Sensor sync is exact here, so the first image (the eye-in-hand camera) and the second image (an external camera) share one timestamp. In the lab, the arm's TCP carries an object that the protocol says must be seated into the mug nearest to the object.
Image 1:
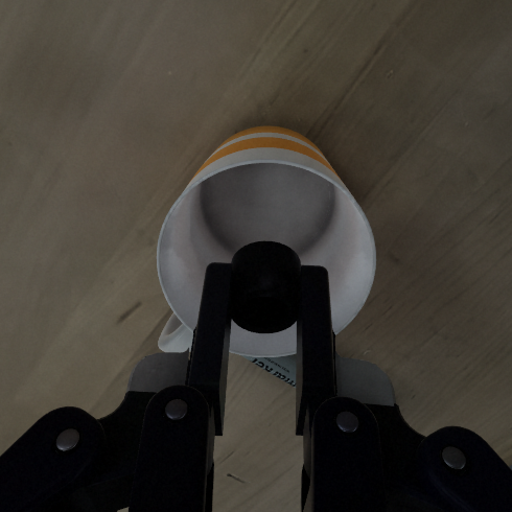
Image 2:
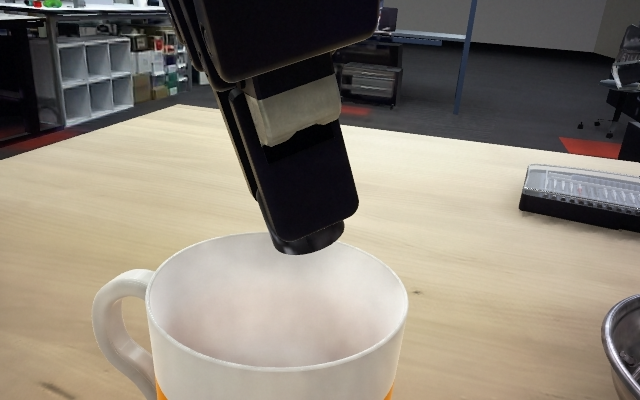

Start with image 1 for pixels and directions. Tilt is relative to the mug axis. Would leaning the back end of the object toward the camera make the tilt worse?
No

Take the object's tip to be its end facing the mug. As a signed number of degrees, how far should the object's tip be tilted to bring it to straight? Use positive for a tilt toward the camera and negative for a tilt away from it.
-20°

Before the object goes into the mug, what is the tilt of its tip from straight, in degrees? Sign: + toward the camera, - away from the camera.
+20°

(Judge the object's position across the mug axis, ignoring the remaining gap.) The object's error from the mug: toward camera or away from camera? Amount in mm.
Toward camera, 8 mm.
